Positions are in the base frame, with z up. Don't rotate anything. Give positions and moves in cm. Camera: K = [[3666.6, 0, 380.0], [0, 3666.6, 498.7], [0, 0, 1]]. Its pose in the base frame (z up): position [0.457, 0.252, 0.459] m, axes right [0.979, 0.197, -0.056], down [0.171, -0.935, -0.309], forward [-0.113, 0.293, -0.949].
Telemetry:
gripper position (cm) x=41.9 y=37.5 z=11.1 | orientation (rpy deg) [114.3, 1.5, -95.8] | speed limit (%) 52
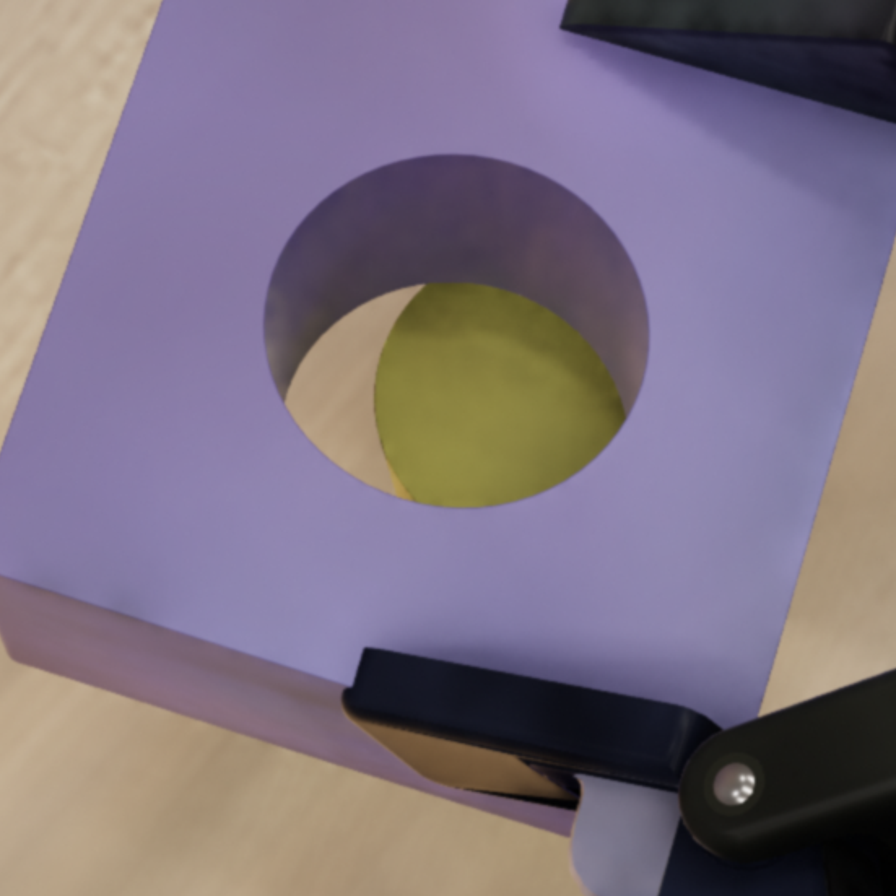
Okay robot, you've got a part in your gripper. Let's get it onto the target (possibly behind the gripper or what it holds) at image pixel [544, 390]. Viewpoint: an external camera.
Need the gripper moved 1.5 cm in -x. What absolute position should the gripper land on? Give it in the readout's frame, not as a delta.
x=40.4 y=37.5 z=11.1
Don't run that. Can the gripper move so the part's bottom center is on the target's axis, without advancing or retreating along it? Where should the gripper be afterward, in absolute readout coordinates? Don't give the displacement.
x=42.6 y=38.8 z=11.1
